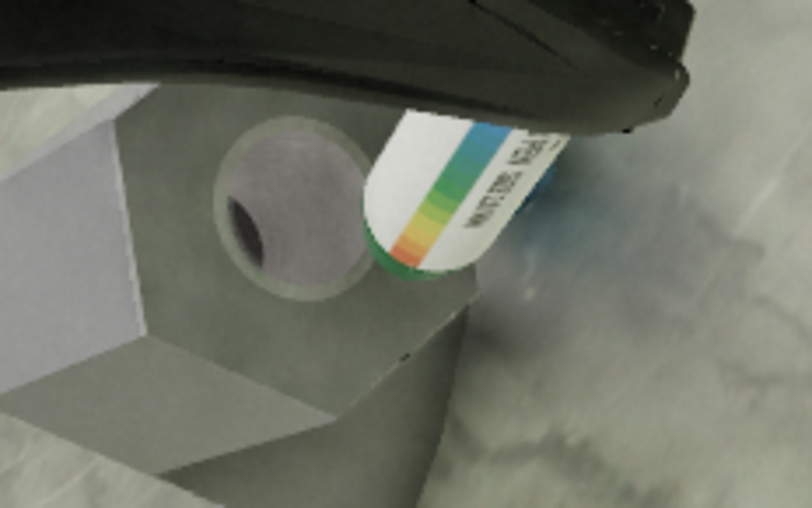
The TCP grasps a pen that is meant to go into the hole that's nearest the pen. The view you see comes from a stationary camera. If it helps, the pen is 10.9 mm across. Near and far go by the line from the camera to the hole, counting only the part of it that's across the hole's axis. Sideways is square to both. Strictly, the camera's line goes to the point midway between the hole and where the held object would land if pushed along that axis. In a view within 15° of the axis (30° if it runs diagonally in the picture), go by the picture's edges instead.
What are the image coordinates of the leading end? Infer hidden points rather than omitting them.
[416, 229]
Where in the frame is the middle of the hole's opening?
[301, 208]
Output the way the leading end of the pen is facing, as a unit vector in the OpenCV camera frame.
[-0.25, 0.29, 0.92]
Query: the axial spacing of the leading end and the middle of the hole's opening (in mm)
7 mm
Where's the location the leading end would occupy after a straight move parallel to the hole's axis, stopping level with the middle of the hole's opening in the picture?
[378, 244]
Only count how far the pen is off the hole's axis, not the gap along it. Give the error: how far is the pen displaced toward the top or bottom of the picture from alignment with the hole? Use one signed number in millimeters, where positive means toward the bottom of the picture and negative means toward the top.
+5 mm
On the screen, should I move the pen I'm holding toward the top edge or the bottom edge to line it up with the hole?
top
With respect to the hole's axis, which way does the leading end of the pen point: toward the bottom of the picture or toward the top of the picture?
Down
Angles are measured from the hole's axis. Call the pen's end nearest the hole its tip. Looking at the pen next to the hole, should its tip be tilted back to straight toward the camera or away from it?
Its tip should be tilted back toward the camera.
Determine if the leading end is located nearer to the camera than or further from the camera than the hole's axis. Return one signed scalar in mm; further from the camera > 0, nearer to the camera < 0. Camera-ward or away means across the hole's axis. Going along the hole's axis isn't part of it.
5
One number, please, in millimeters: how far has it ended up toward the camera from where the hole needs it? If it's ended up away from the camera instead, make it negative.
-5 mm
